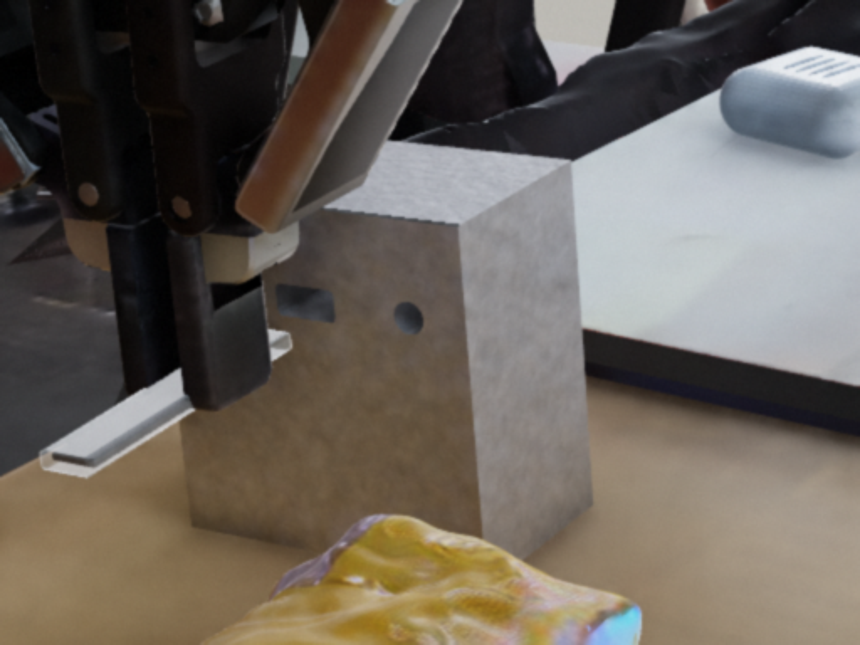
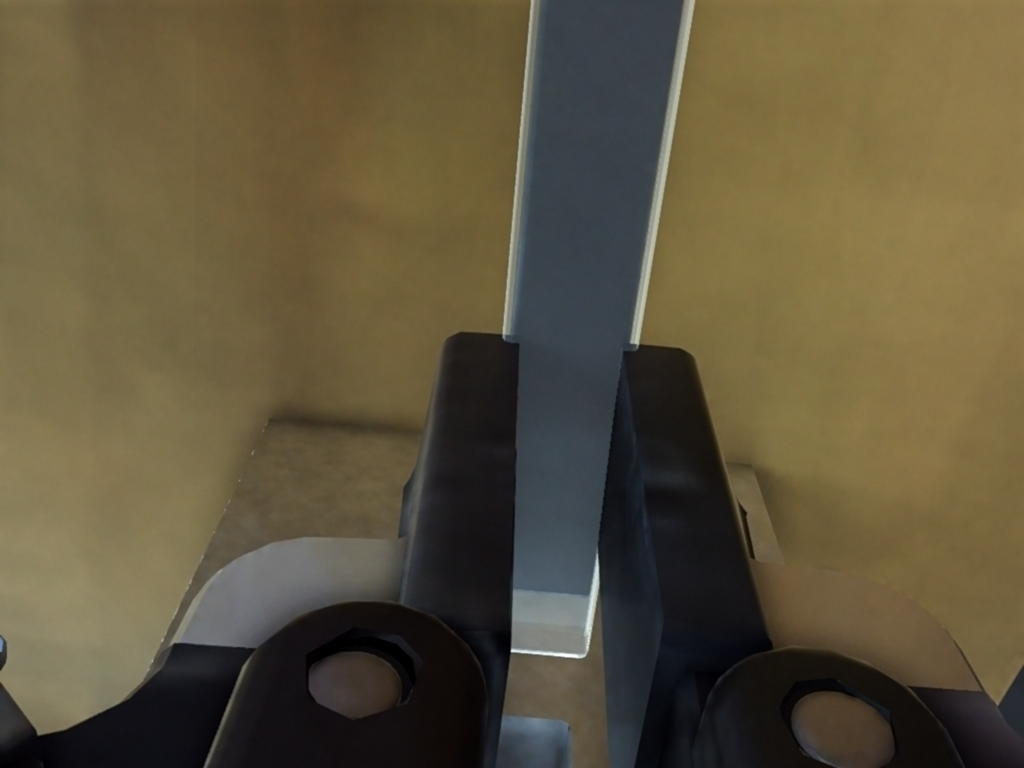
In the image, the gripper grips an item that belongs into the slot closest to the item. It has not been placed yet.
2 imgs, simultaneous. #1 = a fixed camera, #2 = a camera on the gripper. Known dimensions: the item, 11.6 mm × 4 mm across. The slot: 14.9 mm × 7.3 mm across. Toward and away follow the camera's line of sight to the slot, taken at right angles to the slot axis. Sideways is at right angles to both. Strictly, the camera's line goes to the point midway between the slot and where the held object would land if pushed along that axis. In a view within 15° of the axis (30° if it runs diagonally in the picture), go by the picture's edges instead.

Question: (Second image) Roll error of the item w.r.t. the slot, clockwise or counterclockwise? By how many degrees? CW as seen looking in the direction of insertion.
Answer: Clockwise, 1°

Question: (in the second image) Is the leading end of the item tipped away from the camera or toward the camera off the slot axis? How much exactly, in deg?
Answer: Toward, 1°

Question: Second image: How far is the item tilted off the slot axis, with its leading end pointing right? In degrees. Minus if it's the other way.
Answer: 1

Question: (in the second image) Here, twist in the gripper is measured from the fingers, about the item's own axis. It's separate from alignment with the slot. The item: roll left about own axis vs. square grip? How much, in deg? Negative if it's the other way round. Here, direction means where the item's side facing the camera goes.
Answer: 1

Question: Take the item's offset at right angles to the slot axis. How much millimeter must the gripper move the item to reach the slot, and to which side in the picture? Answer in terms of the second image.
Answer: 2 mm to the left

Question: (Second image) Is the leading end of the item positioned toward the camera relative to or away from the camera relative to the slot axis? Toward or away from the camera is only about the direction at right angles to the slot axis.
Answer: Away

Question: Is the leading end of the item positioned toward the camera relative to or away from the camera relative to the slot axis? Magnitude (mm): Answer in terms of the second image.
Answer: Away, 4 mm
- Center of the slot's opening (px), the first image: (305, 303)
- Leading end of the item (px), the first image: (269, 336)
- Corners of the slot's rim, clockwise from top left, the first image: (274, 282), (332, 291), (335, 323), (278, 315)
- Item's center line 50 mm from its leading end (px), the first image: (123, 427)
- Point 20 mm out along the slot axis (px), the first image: (249, 335)
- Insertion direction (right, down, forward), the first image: [0.53, -0.33, 0.78]
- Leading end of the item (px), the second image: (532, 642)
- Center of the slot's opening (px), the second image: (503, 742)
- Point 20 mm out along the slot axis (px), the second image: (521, 602)
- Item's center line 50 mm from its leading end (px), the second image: (589, 176)
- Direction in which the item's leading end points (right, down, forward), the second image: [-0.08, 0.87, 0.48]
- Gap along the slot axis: 11 mm
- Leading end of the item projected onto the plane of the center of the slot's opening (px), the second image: (521, 714)
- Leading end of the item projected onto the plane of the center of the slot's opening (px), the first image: (299, 319)

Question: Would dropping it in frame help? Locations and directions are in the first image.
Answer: No

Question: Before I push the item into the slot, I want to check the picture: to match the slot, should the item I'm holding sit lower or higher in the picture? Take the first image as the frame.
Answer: higher
